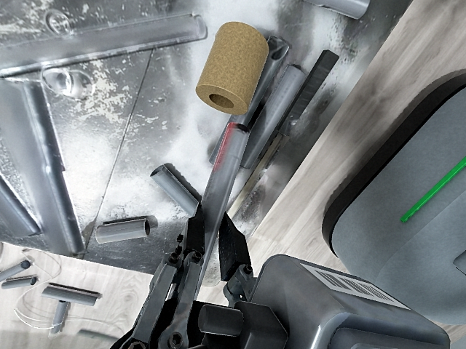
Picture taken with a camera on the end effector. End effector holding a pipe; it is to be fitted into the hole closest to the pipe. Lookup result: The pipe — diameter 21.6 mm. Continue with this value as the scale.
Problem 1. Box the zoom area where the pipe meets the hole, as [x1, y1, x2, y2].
[150, 70, 280, 200]
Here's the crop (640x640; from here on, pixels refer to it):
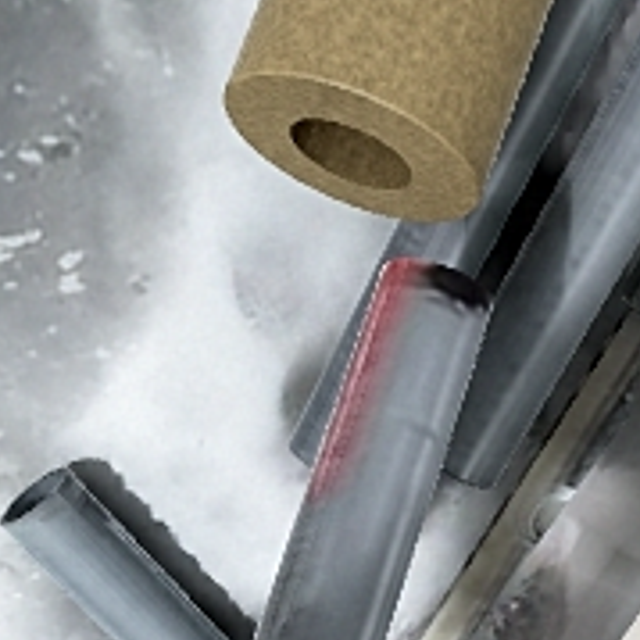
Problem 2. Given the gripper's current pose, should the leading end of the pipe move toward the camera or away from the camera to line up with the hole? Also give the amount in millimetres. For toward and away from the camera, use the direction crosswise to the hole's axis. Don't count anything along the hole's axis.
Toward, 6.9 mm
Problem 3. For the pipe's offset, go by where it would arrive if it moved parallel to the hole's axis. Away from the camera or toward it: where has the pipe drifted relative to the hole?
Away from it
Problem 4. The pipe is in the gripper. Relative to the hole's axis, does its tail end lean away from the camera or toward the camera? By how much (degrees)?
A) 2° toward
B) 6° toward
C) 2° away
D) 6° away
B
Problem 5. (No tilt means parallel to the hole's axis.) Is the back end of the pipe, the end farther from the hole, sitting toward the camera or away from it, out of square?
Toward the camera
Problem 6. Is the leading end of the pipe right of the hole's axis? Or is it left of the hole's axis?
Right
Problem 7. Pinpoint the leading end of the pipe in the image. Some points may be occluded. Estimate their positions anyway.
(437, 288)
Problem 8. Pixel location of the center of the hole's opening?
(351, 155)
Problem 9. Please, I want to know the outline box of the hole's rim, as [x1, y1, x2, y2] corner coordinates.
[290, 118, 412, 189]
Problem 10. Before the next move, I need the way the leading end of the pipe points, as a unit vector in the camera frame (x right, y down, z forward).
[0.30, -0.93, 0.19]
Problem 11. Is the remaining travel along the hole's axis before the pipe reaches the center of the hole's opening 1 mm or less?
No
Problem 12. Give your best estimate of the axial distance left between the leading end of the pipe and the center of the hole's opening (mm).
14.6 mm
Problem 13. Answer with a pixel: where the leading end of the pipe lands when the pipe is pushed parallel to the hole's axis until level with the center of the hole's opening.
(463, 217)
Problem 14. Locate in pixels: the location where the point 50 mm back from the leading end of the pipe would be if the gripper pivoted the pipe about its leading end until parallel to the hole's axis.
(344, 542)
